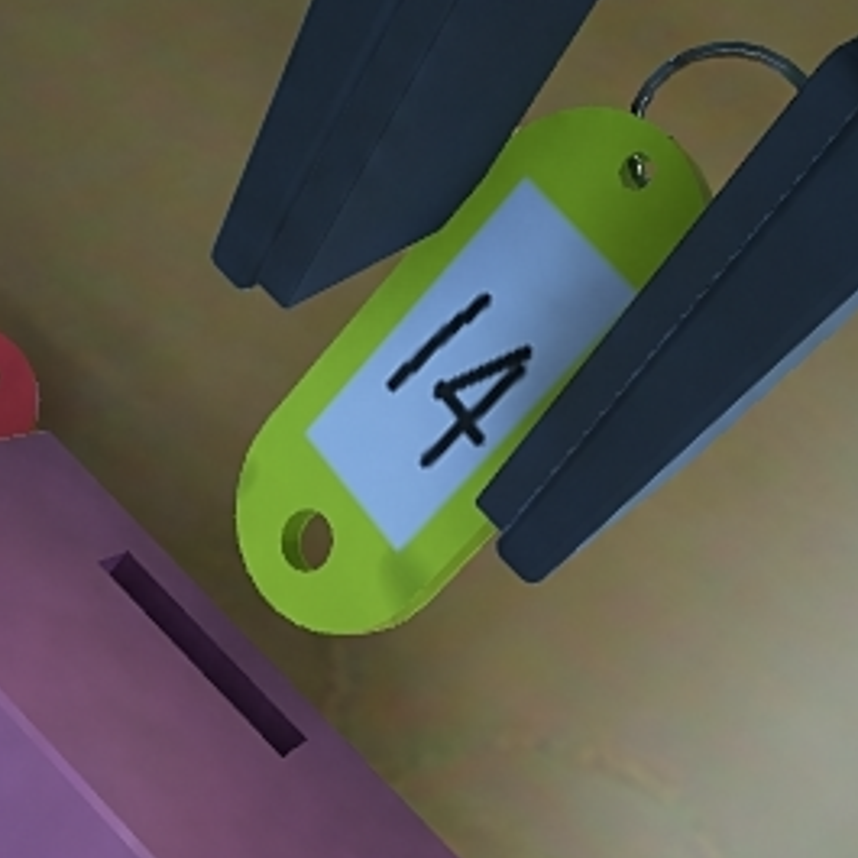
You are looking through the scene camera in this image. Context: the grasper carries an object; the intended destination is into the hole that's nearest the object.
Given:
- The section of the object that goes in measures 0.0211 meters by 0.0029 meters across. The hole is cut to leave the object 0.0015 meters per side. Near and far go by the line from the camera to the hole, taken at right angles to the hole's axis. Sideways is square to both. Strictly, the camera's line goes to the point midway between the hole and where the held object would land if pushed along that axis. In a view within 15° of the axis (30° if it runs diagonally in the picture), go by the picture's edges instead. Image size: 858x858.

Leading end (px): x=270, y=592
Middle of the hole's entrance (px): x=202, y=651
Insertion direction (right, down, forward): [-0.61, 0.69, 0.39]
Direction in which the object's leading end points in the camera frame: [-0.60, 0.68, 0.41]
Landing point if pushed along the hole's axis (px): x=201, y=668
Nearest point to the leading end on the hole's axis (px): x=270, y=575

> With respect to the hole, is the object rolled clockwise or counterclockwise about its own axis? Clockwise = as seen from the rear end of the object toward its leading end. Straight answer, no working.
Clockwise

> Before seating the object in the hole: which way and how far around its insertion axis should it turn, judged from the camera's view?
counterclockwise 17°

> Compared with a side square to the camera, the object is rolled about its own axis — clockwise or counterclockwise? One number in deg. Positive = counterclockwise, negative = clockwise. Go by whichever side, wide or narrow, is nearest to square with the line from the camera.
-27

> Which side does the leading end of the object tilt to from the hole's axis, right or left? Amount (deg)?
0°

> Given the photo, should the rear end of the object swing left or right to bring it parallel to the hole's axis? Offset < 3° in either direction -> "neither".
neither

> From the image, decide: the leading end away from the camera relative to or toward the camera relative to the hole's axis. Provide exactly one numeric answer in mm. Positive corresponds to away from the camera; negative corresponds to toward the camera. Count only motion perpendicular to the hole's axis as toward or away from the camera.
-2.7

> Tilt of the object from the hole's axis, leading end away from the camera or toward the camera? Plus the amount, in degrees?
Away, 1°

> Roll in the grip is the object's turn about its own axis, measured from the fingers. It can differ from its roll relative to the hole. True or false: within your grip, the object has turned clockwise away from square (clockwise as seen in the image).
True

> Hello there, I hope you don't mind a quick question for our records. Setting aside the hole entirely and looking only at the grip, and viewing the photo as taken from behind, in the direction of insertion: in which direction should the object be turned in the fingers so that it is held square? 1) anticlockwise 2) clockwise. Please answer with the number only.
1
